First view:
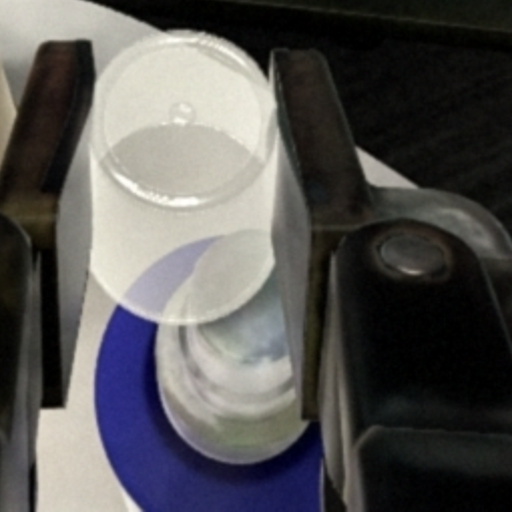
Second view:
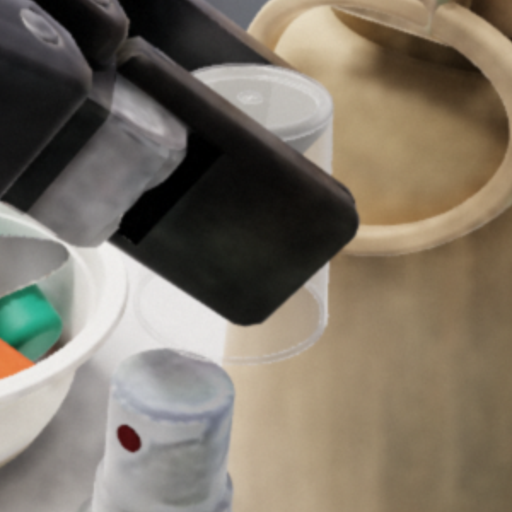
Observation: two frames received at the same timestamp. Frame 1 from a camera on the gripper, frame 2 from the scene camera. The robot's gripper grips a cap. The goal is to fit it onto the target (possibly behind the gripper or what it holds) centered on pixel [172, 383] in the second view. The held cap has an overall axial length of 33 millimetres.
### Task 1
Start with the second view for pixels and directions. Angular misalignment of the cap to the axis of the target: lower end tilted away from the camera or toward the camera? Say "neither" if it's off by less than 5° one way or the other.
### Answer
neither
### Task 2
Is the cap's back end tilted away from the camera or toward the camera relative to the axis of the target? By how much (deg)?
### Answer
0°
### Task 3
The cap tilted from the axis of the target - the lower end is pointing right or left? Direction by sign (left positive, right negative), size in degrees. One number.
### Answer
-1
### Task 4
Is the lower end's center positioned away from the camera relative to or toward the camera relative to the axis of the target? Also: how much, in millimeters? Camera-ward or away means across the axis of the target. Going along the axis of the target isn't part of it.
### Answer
10.9 mm away
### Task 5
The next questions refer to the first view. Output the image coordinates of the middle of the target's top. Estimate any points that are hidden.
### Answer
[254, 293]
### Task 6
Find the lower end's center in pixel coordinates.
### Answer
[181, 216]
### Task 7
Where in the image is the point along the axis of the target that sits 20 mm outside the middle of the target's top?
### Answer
[264, 245]
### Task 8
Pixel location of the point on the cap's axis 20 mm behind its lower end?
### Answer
[181, 159]
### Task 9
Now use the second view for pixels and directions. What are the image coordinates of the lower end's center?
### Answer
[229, 308]
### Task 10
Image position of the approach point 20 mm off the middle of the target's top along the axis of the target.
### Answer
[182, 262]
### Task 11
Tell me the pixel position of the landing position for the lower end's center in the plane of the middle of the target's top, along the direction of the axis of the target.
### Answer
[224, 343]
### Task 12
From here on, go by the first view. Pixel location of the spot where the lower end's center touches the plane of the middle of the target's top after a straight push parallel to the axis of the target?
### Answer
[181, 231]
